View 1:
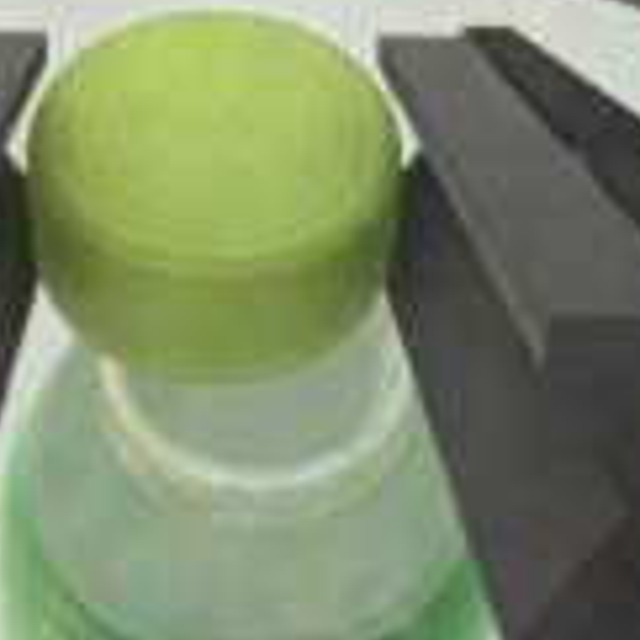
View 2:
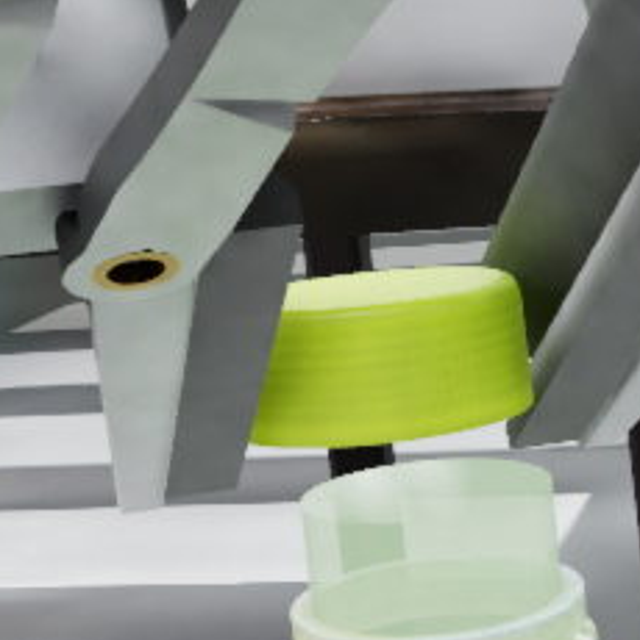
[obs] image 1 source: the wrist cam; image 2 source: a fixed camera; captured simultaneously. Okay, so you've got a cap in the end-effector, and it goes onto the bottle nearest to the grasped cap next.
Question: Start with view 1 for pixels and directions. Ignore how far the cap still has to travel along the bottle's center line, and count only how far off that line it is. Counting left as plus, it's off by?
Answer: 4.1 mm
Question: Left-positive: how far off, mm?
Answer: 4.1 mm
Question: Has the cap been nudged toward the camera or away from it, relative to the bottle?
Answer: Toward it
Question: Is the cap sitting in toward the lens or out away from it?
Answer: in
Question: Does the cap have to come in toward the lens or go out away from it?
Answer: out
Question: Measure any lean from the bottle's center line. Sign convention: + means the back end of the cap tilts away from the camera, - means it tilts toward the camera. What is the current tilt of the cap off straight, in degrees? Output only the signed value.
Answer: +2
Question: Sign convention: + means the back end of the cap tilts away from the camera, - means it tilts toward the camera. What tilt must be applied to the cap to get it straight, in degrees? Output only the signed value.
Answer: -2
